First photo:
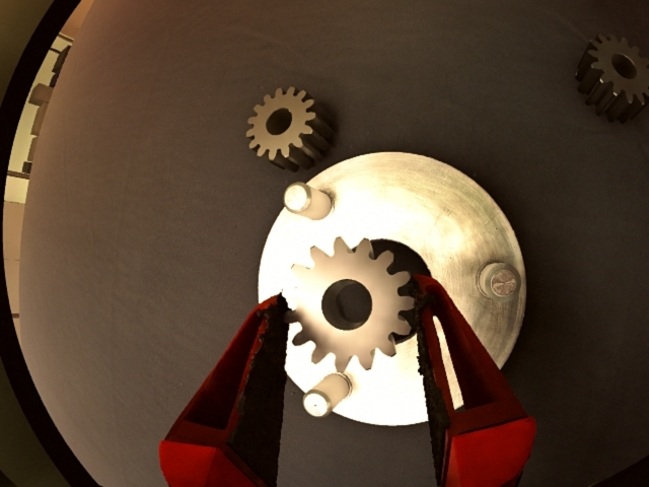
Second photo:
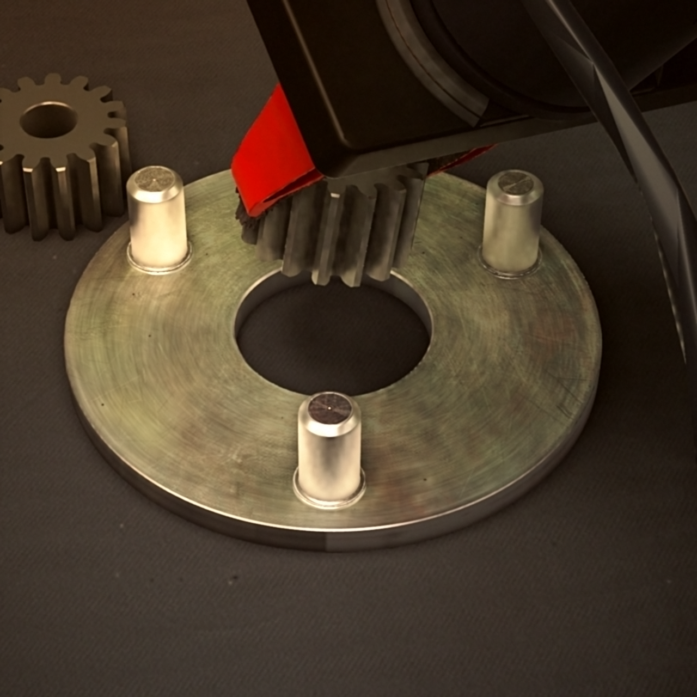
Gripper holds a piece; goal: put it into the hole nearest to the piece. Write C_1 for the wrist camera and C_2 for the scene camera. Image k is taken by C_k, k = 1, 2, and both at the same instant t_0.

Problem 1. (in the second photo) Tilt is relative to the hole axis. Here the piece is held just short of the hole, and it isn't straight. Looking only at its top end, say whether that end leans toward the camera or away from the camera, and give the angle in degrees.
Away from the camera, 10°

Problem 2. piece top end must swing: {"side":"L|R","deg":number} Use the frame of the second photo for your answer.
{"side":"L","deg":8}

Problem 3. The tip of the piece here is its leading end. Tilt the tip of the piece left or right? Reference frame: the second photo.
Right

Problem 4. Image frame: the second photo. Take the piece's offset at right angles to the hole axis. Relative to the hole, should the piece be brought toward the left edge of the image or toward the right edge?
It should be brought toward the right edge.

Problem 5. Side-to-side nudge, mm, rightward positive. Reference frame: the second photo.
2.0 mm

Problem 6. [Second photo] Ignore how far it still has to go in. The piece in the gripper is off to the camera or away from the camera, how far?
To the camera, 2.0 mm.

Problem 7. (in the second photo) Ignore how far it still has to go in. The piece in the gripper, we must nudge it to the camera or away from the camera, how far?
Away from the camera, 2.0 mm.
